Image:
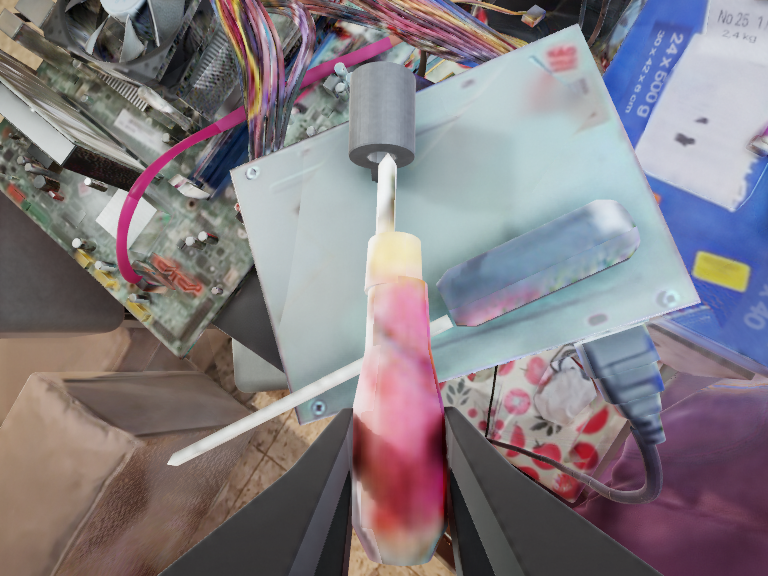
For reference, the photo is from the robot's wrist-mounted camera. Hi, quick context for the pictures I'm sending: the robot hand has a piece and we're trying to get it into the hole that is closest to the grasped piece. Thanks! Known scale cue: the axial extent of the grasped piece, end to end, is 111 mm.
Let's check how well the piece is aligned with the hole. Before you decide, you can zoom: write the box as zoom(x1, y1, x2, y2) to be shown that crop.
zoom(320, 60, 490, 230)
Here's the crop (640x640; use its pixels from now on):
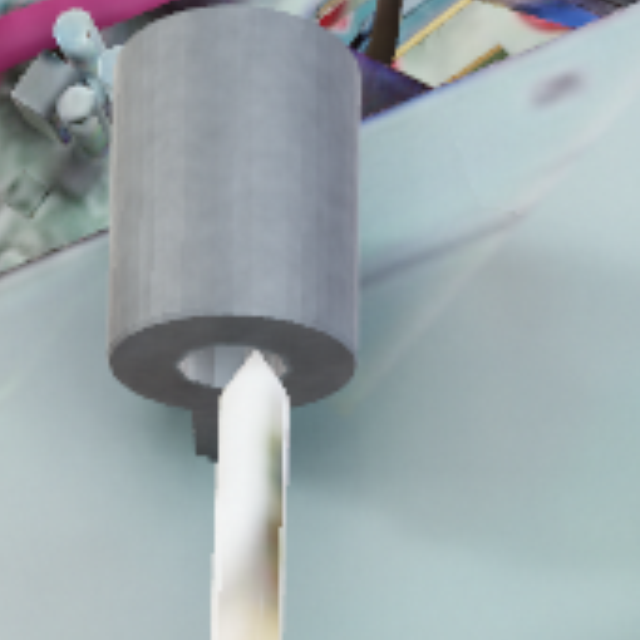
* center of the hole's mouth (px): (232, 367)
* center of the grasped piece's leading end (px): (256, 348)
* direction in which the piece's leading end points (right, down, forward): [0.03, -0.94, 0.34]
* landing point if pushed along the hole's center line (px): (256, 323)
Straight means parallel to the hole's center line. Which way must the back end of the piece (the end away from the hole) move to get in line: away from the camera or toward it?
Away from the camera
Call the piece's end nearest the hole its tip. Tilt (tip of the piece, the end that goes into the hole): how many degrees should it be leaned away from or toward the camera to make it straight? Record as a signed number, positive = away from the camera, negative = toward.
-14°
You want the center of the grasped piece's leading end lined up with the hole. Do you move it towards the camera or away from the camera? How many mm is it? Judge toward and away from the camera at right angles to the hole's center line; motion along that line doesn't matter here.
away, 9 mm
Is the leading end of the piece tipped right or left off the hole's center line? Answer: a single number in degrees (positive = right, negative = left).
+1
